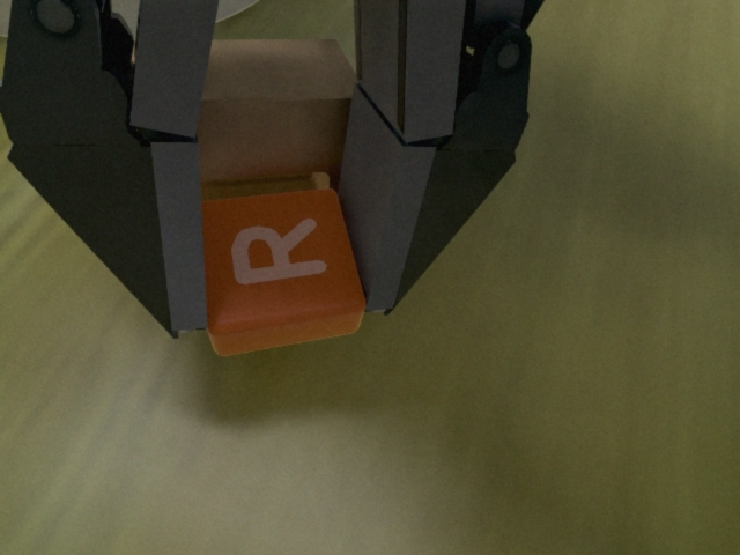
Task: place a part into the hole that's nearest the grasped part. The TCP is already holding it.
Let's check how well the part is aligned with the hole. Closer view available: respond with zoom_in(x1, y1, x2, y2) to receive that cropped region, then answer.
zoom_in(110, 50, 390, 330)
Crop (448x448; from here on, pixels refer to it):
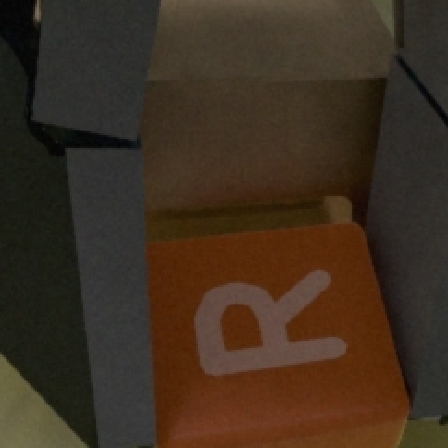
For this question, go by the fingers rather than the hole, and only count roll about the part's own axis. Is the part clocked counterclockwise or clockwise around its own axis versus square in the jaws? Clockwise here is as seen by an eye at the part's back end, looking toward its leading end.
Counterclockwise
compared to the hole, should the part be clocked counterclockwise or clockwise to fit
clockwise
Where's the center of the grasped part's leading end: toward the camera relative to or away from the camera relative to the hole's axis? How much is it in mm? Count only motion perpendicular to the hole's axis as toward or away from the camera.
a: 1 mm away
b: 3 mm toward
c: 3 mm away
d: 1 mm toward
b
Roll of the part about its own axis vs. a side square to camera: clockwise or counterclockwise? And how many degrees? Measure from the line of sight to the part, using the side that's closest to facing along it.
Clockwise, 4.5°
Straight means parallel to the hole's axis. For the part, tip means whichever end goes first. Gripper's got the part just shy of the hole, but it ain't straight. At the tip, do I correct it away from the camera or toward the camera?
Away
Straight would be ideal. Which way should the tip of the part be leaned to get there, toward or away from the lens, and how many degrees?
Away from the lens, 14.5°
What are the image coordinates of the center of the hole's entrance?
(246, 246)
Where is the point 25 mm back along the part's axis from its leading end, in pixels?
(281, 412)
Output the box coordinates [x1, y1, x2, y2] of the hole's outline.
[126, 194, 352, 296]
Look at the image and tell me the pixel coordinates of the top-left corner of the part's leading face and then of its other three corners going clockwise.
(132, 238), (361, 214), (353, 273), (147, 297)
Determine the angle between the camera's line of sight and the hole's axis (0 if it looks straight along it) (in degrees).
38.7°
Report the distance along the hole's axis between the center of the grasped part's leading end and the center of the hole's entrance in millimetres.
7 mm
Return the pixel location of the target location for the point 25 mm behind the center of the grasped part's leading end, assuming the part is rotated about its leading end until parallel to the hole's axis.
(282, 384)
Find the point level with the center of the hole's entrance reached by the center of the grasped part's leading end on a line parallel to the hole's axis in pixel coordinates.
(245, 228)
